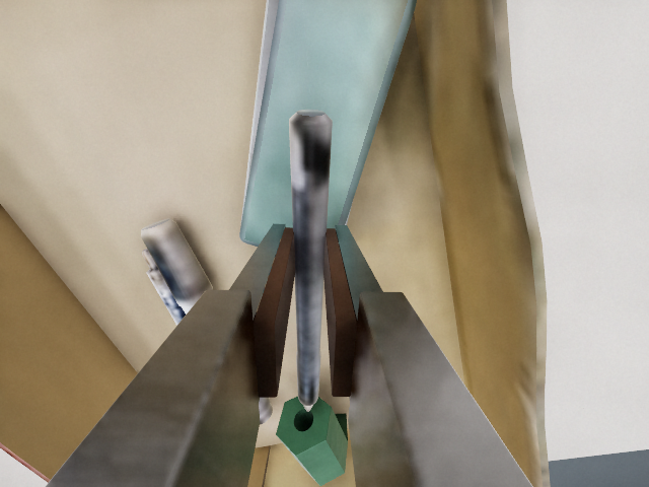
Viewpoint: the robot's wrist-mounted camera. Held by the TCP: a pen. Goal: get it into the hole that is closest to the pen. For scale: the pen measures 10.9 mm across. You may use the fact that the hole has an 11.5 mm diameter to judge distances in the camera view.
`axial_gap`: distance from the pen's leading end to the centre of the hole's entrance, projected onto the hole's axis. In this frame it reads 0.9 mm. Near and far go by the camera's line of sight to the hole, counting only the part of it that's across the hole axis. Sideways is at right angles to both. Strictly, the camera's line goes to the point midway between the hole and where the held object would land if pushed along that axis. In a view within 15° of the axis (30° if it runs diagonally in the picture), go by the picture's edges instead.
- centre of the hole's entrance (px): (303,419)
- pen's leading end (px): (308,410)
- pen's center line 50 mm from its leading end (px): (308,366)
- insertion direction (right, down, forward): [0.23, 0.79, 0.56]
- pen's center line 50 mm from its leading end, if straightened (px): (280,363)
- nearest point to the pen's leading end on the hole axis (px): (303,419)
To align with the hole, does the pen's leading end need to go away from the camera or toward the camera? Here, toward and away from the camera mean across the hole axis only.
toward
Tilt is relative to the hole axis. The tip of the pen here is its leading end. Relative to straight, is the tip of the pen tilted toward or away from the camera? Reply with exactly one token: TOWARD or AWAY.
AWAY
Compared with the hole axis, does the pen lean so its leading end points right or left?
left
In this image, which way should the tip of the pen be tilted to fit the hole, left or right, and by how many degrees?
Right, 11 degrees
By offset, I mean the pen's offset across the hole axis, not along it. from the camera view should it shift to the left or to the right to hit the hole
to the left
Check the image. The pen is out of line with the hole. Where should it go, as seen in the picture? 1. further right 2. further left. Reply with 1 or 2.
2
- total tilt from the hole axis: 16°
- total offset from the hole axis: 4.9 mm
